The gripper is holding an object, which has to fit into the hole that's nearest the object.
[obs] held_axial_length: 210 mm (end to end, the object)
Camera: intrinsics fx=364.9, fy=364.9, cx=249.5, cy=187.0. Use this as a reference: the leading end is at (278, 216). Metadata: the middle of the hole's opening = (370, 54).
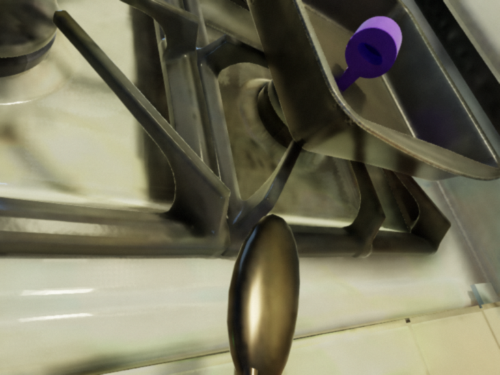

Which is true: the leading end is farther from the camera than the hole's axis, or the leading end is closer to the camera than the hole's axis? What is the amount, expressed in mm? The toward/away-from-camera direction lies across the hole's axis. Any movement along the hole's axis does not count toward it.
closer, 0.1 mm
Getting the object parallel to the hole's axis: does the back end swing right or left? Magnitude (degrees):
left, 13 deg
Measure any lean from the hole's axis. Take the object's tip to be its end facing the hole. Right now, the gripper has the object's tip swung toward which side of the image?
Left
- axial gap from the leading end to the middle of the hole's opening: 198.4 mm
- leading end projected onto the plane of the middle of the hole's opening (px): (369, 53)
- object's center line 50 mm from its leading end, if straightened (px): (211, 338)
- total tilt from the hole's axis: 13 deg
